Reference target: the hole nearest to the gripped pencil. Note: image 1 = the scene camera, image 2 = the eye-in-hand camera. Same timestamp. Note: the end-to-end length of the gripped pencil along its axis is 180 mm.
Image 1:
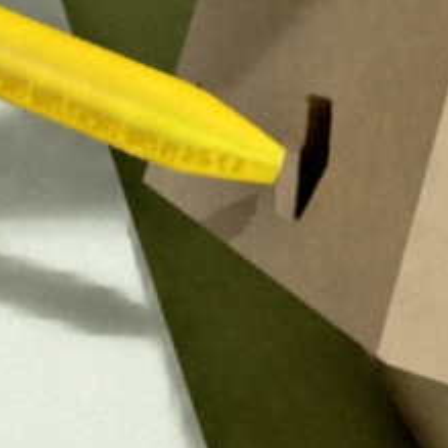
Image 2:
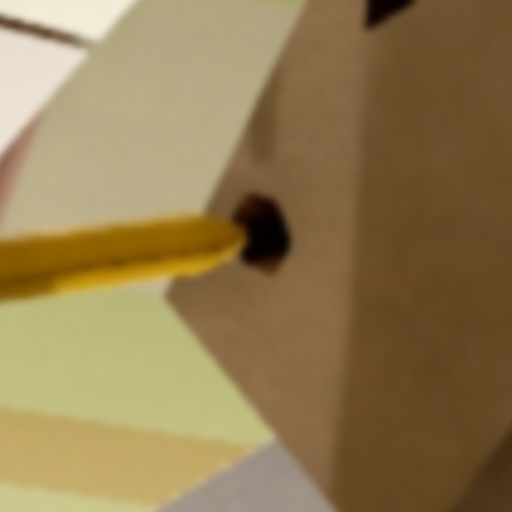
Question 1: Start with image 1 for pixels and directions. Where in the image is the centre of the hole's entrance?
(302, 156)
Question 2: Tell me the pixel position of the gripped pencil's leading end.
(281, 168)
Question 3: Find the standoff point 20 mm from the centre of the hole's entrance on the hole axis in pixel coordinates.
(70, 79)
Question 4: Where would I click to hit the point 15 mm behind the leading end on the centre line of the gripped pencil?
(105, 96)
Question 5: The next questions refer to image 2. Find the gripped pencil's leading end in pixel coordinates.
(239, 235)
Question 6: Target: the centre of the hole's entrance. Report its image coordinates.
(260, 233)
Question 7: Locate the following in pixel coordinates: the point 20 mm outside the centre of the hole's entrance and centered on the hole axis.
(142, 255)
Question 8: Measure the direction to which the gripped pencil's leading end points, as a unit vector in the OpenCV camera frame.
[0.76, -0.04, 0.65]
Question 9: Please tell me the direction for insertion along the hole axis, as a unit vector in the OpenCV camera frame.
[0.84, -0.10, 0.53]
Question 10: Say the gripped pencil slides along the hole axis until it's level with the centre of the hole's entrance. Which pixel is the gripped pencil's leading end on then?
(249, 233)
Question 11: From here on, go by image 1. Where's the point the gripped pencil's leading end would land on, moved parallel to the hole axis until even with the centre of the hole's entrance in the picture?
(303, 175)
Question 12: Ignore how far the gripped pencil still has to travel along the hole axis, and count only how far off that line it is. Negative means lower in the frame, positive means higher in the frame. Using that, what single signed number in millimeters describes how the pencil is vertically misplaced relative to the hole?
-1.4 mm
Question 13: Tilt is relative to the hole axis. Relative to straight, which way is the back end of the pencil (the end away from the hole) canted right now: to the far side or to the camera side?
Far side
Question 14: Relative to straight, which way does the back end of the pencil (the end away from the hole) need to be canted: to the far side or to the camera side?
Camera side
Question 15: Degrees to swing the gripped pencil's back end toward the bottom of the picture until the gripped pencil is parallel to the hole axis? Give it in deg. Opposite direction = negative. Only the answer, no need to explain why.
4
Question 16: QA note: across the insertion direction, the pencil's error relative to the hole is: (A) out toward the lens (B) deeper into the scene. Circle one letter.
A
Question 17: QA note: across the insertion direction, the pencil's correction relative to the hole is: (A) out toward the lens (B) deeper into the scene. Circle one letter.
B
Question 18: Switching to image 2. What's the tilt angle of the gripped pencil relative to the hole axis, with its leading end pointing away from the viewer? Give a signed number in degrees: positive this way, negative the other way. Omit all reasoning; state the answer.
8
